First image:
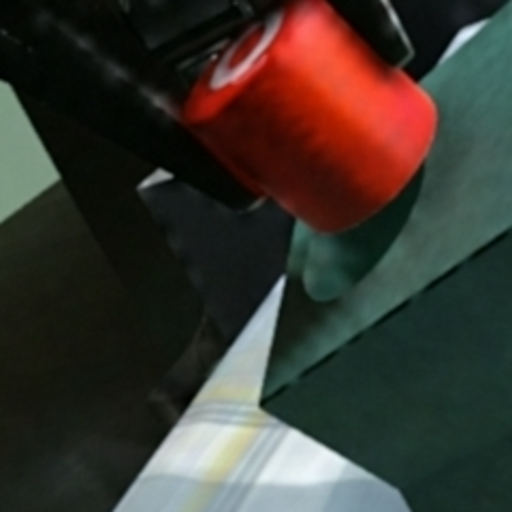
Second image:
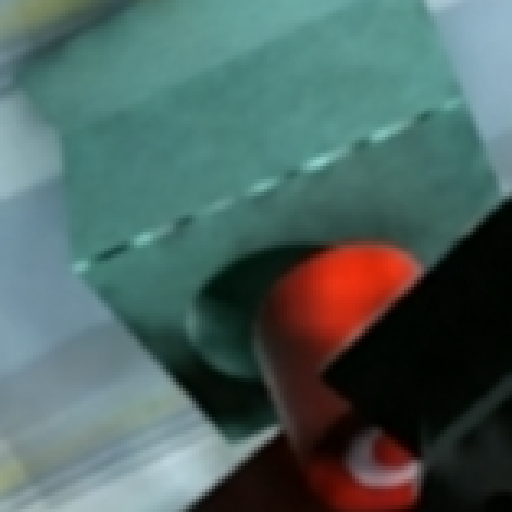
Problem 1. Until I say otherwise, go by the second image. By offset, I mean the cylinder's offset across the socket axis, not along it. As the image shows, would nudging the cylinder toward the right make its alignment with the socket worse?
Yes
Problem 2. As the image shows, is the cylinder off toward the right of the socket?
Yes
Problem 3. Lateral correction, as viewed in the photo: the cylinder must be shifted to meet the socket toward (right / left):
Left
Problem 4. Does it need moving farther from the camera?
Yes.
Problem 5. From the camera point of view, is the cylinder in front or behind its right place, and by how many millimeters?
In front, 3.4 mm
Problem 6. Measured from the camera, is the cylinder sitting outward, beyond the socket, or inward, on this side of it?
Inward
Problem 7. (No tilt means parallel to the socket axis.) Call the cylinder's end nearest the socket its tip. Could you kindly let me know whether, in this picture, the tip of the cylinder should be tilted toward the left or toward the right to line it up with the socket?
The tip should be tilted toward the right.
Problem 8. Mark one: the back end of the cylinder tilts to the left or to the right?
right
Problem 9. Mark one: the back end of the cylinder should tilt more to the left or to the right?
left
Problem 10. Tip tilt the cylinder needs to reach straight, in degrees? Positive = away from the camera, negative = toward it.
-2°
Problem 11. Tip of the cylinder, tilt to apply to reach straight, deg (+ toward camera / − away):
2°
